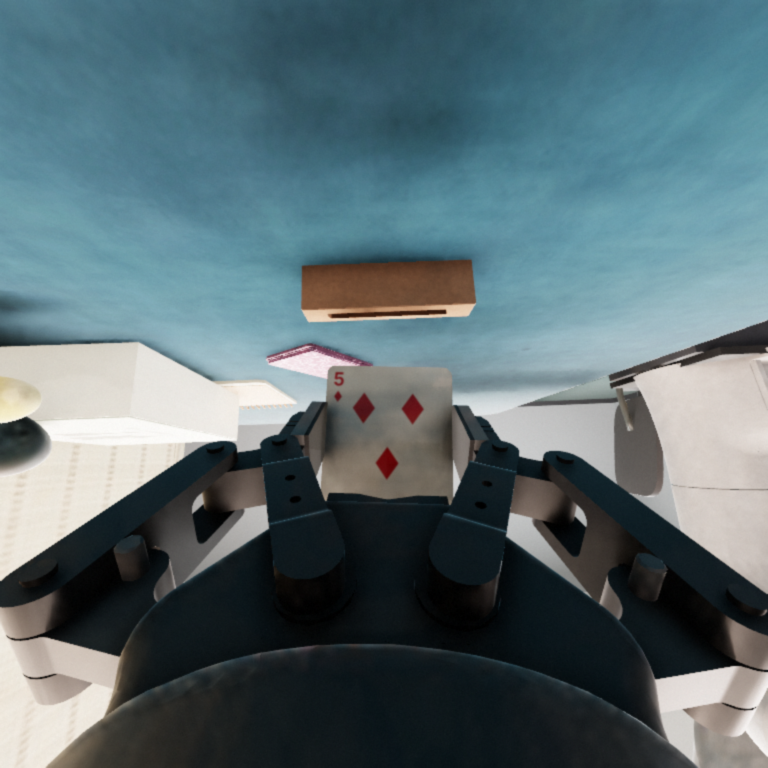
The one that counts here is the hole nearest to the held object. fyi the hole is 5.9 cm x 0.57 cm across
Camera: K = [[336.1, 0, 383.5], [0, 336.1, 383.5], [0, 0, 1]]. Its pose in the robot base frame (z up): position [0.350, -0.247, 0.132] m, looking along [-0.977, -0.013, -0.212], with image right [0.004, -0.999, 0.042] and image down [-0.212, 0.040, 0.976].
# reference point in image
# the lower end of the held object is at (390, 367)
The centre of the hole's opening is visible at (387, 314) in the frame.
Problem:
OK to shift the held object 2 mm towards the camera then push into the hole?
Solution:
No. That move goes the wrong way. Tilt the held object's tail end 4 degrees right, pivoting on its leading end. Shift the held object 2 mm away from the camera. Then slide it straight in.
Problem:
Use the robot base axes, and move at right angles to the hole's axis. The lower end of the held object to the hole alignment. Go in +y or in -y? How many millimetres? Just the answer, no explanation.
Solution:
0 mm
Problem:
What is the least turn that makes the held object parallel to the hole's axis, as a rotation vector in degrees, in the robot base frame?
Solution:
[4, 1, 0]
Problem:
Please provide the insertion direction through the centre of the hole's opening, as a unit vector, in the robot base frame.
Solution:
[0.00, 0.00, -1.00]
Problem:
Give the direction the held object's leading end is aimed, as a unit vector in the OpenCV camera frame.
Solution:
[0.03, -0.98, 0.20]
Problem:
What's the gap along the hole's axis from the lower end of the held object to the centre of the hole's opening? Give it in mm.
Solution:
28 mm
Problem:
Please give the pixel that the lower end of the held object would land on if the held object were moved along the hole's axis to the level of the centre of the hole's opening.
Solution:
(387, 312)
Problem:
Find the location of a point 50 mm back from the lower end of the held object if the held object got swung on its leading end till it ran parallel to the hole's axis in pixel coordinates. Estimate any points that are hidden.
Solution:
(395, 477)
